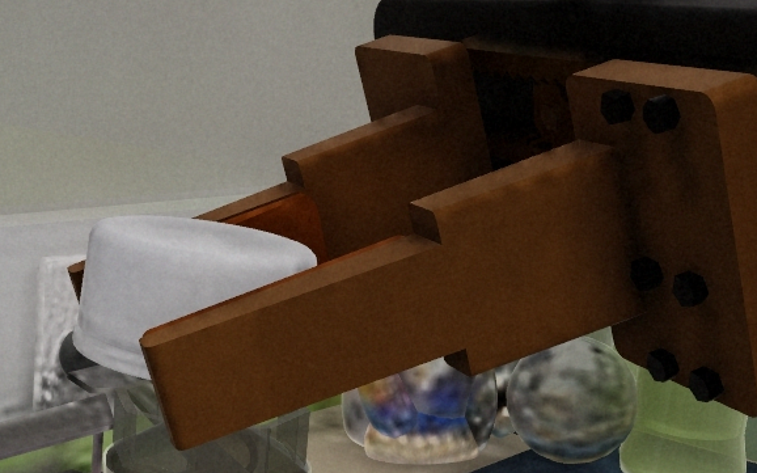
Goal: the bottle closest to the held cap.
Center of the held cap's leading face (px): (188,356)
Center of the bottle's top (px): (211,399)
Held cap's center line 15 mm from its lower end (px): (204,243)
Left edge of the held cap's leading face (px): (72,340)
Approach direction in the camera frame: [-0.06, 0.97, 0.23]
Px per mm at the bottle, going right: 7.9
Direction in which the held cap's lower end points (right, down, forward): [-0.13, 0.97, 0.22]
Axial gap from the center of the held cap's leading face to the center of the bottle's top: 4.2 mm
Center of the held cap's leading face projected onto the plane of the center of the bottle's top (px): (186,387)
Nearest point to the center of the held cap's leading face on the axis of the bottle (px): (213,367)
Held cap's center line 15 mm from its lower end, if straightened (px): (195,242)

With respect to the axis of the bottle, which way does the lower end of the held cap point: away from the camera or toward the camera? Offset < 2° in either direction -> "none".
none

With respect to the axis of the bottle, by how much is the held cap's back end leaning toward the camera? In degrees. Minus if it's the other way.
-1

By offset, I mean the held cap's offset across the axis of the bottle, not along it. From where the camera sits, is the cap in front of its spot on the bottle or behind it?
behind

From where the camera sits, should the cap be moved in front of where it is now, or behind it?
in front

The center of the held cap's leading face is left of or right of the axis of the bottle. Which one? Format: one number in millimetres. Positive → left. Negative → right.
+3.3

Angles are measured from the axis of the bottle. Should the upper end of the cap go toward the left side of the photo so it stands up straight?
Yes
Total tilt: 4°
